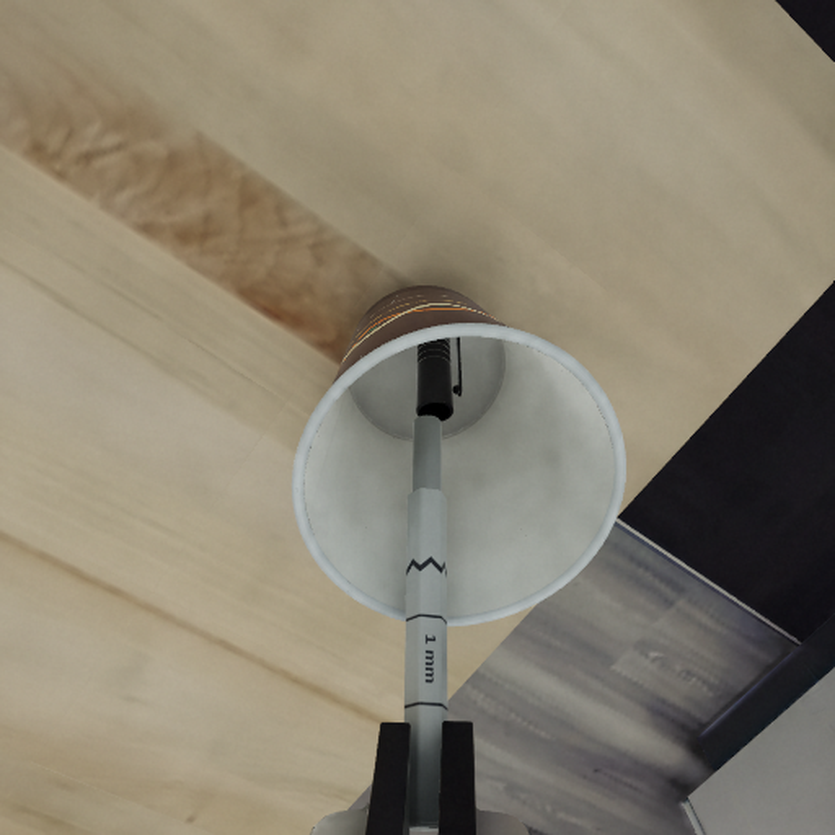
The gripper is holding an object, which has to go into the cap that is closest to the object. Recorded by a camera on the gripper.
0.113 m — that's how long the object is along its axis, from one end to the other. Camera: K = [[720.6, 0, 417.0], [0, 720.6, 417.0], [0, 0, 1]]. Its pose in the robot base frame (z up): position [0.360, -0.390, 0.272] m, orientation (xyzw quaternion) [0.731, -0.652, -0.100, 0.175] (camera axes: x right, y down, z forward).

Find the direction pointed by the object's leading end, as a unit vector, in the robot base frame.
[0.54, -0.01, -0.84]
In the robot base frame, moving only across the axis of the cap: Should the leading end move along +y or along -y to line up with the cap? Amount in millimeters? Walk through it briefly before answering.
Move right ≈ 2.5 mm, along [0.15, -0.98, 0.09]
Move farther from the camera ≈ 3.1 mm, along [-0.83, -0.18, -0.53]
y: 2.5 × -0.98 + 3.1 × -0.18 = -3.0 mm
So: -y, 3.0 mm
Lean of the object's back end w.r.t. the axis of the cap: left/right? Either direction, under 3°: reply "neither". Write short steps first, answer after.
Leading end at [427, 423]
50 mm back along its center line: [426, 570]
If it were straight, that would be at [428, 570]
The difference has a component of 2.1 px left
At about 3.58 px/mm, that's 2.1 / 3.58 = 0.6 mm
Its back end leans asin(0.6 / 50) = 1° that way, so its leading end points right
So: neither
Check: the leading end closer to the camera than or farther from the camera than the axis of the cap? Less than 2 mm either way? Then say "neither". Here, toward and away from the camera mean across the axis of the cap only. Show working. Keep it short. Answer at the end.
Leading end at [427, 423], cap at [434, 412]
Gap along the axis ≈ 6.6 mm
Pushed straight in, it lands at [427, 406]
Its miss has a component of 5.5 px closer to the camera
Scale that way ≈ 1.79 px/mm
Offset = 5.5 / 1.79 = 3.1 mm
So: Closer
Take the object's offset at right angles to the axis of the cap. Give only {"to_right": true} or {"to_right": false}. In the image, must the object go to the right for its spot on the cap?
{"to_right": true}
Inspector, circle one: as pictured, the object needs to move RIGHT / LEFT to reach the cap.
Right
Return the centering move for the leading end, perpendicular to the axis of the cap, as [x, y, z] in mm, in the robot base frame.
[-2.2, -3.0, -1.4]
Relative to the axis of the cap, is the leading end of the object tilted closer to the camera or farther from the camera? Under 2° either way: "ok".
ok
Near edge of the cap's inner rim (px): [434, 402]
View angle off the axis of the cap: 54°
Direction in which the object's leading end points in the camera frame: [0.01, -0.82, 0.58]
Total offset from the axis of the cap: 4.0 mm
